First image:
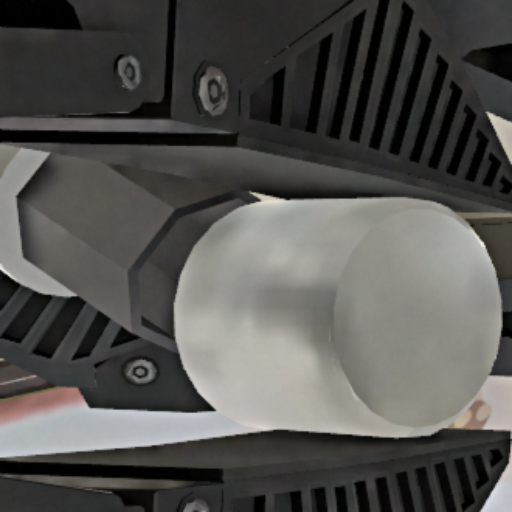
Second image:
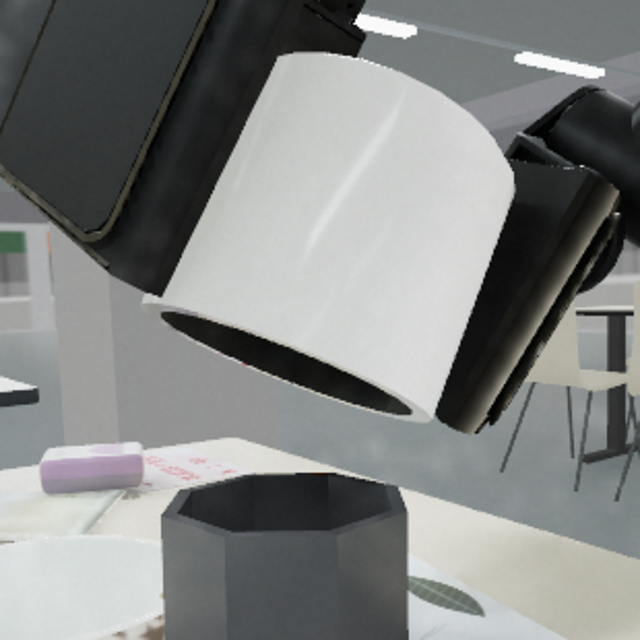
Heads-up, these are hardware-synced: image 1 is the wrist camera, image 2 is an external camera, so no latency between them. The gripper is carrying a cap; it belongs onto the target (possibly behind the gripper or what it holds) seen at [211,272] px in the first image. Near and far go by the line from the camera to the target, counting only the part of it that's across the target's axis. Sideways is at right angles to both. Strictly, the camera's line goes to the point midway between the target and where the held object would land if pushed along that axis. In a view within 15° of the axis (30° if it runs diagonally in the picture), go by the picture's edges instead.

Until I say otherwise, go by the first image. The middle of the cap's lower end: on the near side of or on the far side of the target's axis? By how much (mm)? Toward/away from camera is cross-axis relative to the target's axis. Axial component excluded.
near side, 0.2 mm

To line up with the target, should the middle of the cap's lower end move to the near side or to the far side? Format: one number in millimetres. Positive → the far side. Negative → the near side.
0.2

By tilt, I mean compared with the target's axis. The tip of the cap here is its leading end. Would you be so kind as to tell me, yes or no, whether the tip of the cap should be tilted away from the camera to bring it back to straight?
No

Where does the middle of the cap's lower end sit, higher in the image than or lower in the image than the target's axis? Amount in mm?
higher, 0.2 mm

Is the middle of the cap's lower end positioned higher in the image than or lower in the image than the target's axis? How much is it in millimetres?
higher, 0.2 mm

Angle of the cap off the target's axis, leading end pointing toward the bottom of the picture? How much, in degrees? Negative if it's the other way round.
21

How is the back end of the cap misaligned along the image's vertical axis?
Tilted up
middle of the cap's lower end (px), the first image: x=279, y=314
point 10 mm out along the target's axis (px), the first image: x=261, y=305
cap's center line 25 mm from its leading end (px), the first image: x=419, y=318
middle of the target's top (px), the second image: x=286, y=499
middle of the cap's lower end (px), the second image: x=286, y=366
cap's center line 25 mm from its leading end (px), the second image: x=375, y=143
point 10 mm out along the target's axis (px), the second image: x=284, y=401
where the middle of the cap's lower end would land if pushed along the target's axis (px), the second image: x=289, y=499
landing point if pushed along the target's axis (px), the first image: x=212, y=270

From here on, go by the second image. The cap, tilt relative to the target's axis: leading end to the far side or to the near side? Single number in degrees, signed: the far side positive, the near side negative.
-12
